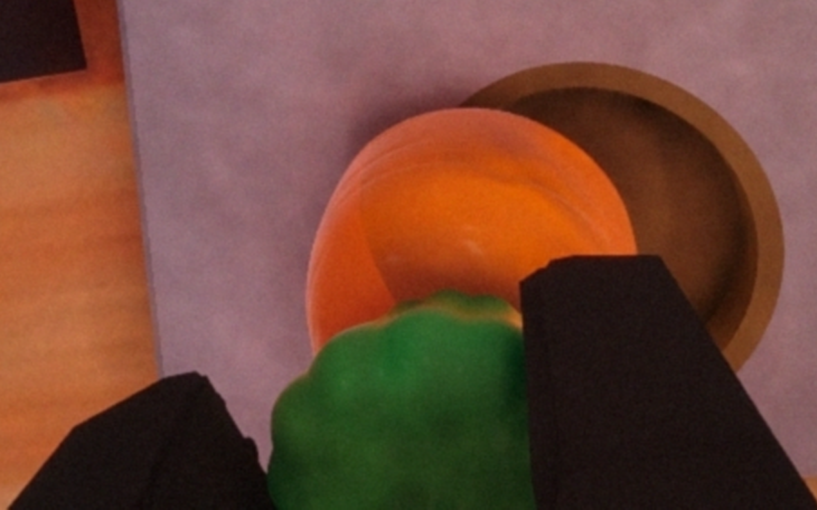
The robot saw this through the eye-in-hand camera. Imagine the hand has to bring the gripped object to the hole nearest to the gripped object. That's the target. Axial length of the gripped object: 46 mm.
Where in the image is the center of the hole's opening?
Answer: [582, 254]

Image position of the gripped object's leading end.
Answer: [475, 252]

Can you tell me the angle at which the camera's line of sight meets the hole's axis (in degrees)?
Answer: 18

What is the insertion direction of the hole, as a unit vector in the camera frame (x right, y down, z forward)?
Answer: [0.10, -0.15, 0.98]

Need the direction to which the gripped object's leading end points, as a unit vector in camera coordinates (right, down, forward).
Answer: [0.12, -0.31, 0.94]

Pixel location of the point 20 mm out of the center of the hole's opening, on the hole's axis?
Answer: [591, 314]

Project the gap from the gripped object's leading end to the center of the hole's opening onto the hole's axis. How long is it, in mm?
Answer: 6 mm

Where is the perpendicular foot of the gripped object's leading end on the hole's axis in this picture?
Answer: [585, 269]

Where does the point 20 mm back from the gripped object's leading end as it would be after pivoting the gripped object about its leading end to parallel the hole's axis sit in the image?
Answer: [464, 314]

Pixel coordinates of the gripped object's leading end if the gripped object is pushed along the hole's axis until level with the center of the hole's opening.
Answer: [478, 237]

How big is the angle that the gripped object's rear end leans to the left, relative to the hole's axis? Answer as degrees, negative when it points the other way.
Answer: 1

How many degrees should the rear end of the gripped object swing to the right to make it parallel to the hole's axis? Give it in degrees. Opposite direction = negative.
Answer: 1

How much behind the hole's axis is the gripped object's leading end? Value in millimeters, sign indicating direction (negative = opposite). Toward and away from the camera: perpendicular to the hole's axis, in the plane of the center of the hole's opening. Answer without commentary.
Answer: -2

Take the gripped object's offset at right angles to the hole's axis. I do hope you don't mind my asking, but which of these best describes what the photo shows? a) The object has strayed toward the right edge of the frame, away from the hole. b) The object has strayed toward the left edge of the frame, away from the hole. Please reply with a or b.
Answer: b

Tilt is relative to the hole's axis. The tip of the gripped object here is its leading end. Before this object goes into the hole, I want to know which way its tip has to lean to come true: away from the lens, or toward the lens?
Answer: Away from the lens
